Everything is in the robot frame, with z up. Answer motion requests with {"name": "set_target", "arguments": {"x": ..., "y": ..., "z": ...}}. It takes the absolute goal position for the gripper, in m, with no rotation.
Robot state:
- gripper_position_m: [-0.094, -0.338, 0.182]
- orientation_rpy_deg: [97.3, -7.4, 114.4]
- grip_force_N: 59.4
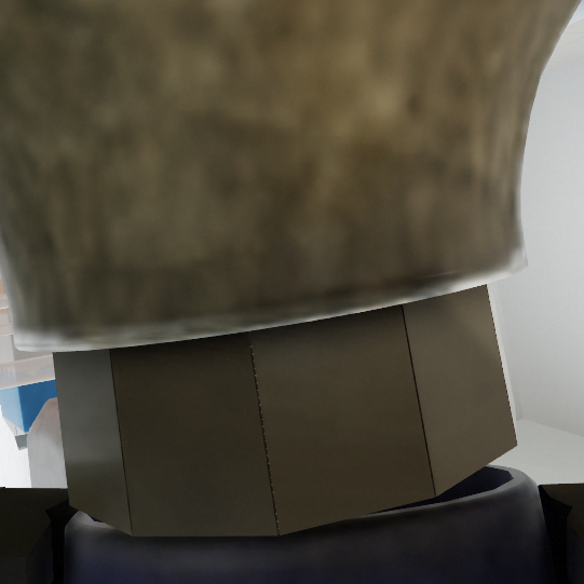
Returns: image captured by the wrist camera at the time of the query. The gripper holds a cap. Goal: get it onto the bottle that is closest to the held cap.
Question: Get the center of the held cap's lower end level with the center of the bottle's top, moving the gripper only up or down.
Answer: {"name": "set_target", "arguments": {"x": -0.094, "y": -0.338, "z": 0.173}}
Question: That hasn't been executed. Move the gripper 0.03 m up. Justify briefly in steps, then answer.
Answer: Now at [-0.094, -0.338, 0.182]
Move by [0.000, 0.000, 0.030]
x: -0.094 + 0.000 = -0.094
y: -0.338 + 0.000 = -0.338
z: 0.182 + 0.030 = 0.212
Final answer: {"name": "set_target", "arguments": {"x": -0.094, "y": -0.338, "z": 0.212}}
